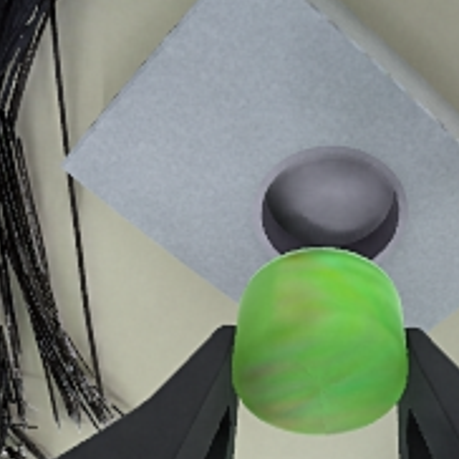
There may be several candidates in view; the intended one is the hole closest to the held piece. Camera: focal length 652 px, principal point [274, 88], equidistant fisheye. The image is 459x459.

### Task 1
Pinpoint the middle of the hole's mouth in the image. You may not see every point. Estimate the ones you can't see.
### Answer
[330, 216]
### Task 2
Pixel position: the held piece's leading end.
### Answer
[320, 311]
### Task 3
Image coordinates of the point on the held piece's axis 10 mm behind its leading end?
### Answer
[319, 347]
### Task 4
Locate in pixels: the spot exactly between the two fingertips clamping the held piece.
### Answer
[319, 352]
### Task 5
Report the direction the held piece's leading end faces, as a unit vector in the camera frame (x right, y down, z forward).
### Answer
[0.06, -0.36, 0.93]
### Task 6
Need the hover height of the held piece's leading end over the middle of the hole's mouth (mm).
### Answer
31.5
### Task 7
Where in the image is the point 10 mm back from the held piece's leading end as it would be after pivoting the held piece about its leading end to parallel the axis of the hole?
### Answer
[319, 346]
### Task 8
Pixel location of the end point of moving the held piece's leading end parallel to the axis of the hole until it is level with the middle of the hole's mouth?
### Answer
[320, 223]
